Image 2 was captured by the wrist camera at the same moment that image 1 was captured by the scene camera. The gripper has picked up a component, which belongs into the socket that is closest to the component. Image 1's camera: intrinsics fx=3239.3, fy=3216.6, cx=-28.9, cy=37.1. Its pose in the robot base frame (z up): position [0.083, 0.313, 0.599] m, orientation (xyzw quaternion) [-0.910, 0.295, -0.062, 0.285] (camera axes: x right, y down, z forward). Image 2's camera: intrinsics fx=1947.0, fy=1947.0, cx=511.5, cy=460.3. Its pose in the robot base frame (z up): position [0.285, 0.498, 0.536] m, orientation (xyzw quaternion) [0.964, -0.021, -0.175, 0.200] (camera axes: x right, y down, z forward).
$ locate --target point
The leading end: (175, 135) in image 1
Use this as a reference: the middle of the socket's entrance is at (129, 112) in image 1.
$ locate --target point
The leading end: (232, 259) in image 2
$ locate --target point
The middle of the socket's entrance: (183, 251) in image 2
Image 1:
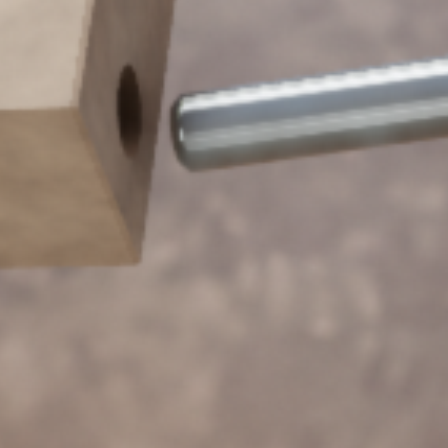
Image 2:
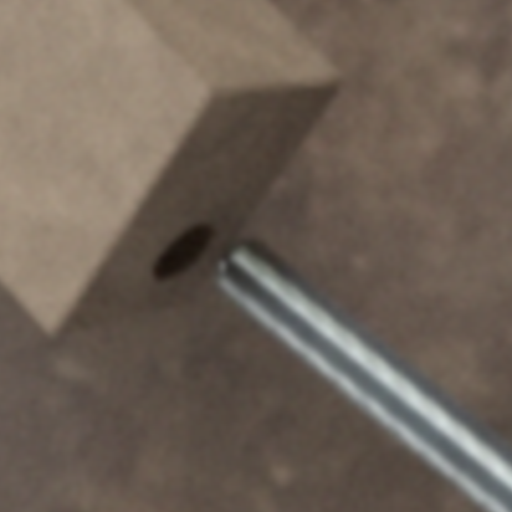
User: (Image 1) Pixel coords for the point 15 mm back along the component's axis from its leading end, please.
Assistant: (338, 111)
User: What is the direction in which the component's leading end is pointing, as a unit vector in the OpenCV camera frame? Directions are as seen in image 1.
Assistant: [-0.97, 0.15, 0.21]
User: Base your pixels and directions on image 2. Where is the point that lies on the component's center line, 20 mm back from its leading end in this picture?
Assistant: (360, 364)
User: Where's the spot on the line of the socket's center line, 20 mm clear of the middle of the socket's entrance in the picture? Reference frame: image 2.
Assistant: (301, 376)
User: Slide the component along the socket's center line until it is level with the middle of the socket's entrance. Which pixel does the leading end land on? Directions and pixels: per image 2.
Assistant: (214, 240)
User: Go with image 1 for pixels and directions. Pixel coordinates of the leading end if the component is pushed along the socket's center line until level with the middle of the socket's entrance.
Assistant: (143, 136)
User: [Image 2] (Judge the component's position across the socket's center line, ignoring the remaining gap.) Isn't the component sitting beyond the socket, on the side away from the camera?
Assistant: Yes
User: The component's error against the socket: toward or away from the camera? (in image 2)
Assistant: Away
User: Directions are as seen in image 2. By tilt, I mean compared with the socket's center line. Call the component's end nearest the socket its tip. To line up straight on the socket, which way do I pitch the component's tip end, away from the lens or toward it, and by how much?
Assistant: Toward the lens, 3.9°
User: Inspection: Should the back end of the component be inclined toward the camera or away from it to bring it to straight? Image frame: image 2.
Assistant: The back end should be inclined 3.9° away from the camera.
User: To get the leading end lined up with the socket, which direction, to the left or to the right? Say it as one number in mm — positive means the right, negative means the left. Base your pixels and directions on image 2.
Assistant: -3
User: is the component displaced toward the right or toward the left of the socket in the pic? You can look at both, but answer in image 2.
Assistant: toward the right
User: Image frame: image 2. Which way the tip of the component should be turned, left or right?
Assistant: It should be turned to the right.
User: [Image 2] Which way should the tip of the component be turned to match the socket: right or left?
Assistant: Right
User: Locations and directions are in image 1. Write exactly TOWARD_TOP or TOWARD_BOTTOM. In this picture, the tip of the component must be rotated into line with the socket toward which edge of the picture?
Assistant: TOWARD_TOP
